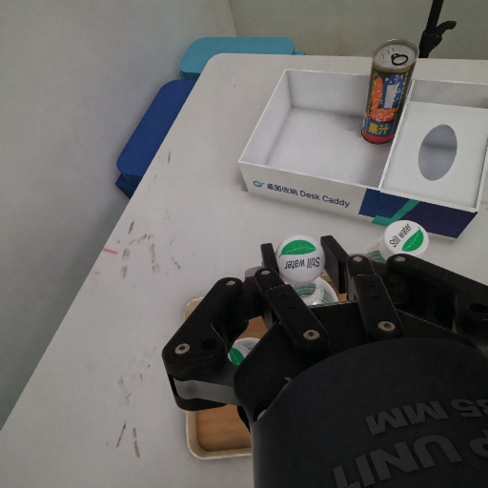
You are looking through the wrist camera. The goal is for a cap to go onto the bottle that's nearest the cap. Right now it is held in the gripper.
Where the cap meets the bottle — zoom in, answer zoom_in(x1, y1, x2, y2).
zoom_in(240, 220, 350, 330)
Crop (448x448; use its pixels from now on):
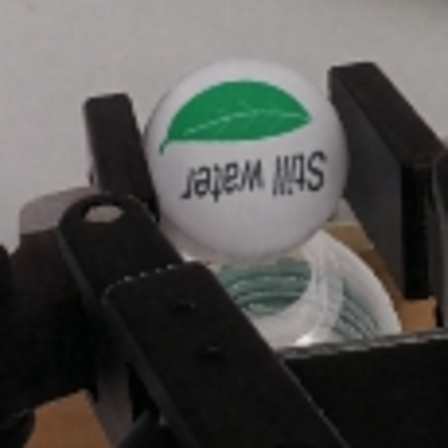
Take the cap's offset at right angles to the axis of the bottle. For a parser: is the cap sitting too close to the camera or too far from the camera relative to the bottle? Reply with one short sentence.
It is too far from the camera.
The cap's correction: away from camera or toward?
Toward the camera.
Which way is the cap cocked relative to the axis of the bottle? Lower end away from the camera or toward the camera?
away
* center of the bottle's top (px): [254, 260]
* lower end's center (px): [234, 170]
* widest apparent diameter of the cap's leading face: 201 px
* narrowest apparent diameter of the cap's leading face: 193 px
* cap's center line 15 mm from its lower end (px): [245, 155]
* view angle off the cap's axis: 11°
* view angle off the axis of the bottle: 18°
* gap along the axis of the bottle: 35 mm
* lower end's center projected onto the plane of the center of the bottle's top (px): [248, 239]
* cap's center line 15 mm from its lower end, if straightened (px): [227, 134]
